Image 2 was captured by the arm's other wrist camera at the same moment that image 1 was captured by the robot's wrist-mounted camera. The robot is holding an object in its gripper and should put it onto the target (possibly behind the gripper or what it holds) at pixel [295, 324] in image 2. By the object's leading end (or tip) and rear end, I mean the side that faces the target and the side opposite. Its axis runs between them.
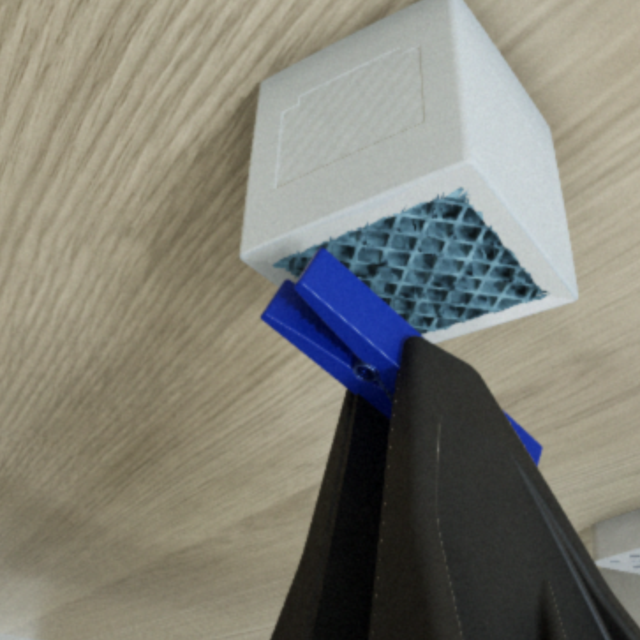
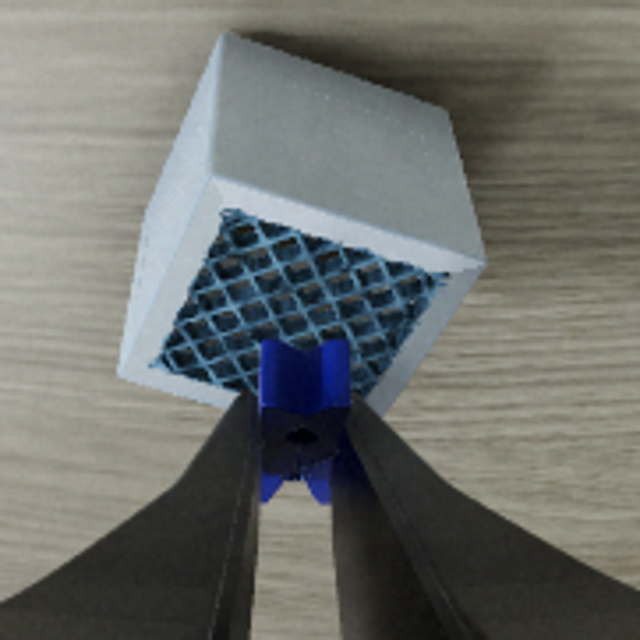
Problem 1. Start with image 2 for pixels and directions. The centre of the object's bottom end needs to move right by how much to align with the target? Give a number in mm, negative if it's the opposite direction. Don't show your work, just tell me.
0.0
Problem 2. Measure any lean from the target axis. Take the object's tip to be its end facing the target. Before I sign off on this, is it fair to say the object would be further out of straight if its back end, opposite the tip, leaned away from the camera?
Yes
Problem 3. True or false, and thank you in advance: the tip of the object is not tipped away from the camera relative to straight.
True
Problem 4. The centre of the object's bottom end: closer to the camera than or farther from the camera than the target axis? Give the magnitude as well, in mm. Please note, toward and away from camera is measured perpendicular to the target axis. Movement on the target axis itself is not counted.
closer, 0.3 mm
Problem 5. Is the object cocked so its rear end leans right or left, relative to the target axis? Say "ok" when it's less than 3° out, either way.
ok
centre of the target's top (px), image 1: x=416, y=278
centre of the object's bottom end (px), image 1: x=421, y=364
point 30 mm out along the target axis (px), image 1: x=421, y=463
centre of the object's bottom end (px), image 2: x=296, y=402
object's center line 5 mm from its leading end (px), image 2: x=295, y=440
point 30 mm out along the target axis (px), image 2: x=297, y=500
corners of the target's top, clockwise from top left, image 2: x=206, y=168, x=493, y=259, x=365, y=446, x=112, y=378
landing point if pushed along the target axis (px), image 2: x=294, y=323
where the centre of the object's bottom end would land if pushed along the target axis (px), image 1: x=418, y=278
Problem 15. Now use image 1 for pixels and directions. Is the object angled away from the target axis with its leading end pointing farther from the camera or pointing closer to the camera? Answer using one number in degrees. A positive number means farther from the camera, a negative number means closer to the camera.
16
